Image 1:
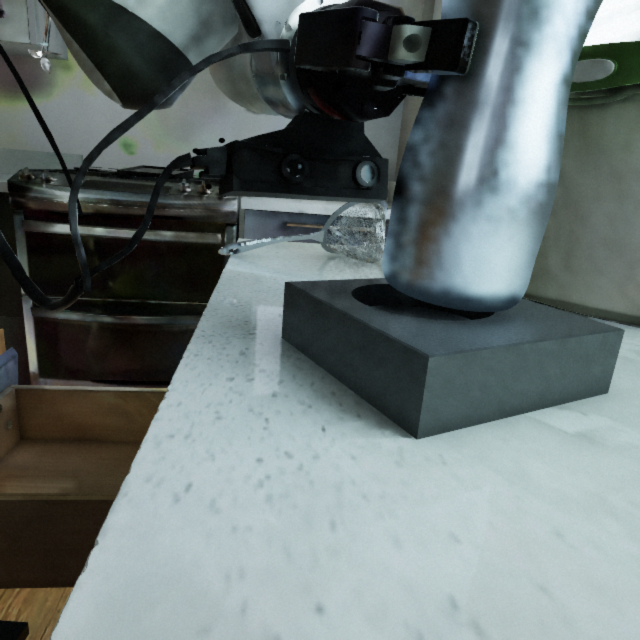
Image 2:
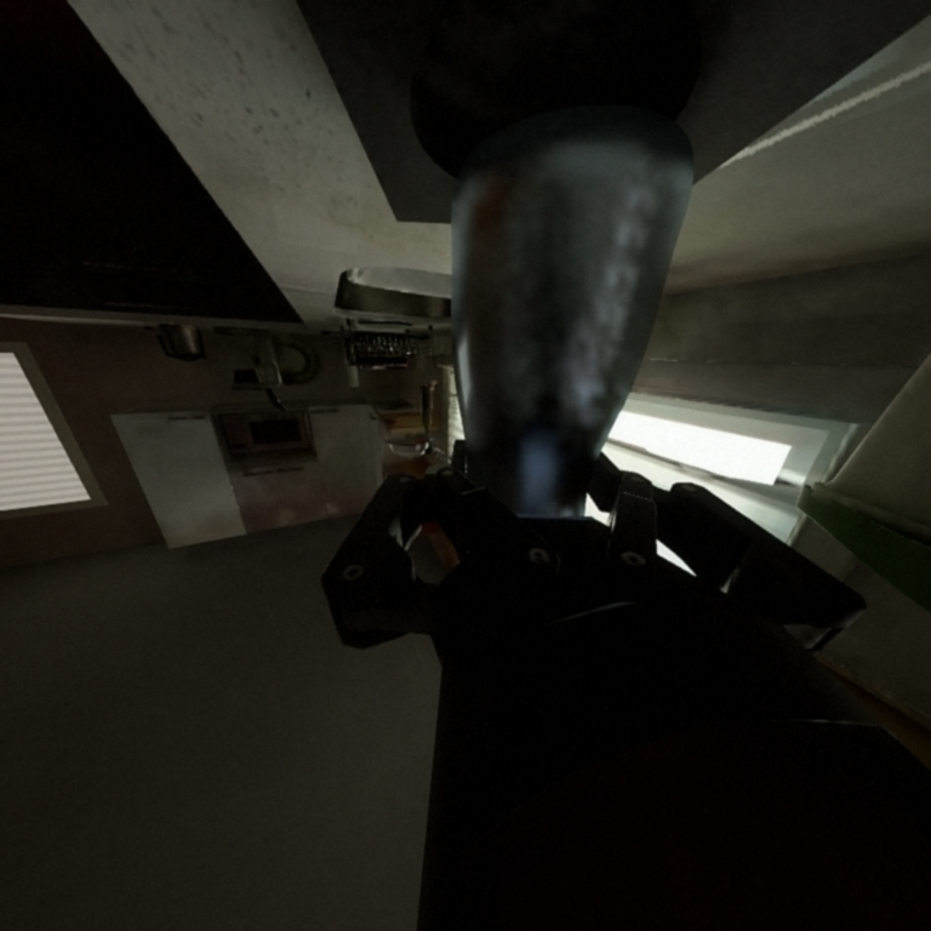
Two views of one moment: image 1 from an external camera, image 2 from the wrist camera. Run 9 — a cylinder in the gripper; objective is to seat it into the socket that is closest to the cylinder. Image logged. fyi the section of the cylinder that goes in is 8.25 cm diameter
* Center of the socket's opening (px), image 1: [421, 299]
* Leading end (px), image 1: [448, 290]
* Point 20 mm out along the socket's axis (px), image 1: [426, 266]
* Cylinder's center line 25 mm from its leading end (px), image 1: [458, 248]
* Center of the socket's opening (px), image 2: [539, 126]
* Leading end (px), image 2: [564, 171]
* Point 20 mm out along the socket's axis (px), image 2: [532, 204]
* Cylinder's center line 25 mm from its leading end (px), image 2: [553, 256]
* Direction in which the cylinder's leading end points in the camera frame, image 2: [0.02, -0.89, -0.46]
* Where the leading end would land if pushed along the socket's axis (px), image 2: [568, 145]
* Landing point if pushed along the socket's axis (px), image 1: [446, 301]

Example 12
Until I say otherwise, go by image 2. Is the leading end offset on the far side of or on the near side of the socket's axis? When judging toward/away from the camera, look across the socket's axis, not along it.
Far side

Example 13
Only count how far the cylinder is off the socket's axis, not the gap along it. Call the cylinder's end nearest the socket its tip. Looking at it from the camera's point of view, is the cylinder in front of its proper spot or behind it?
behind

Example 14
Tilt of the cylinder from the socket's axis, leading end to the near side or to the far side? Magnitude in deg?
5.7 degrees to the near side

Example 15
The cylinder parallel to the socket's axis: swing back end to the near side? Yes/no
Yes

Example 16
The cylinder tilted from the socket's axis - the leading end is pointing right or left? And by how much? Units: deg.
0.6 degrees right

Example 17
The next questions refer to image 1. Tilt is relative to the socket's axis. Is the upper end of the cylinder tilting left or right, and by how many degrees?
Right, 4.4 degrees

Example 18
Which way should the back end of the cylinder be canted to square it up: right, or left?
It should be canted left.
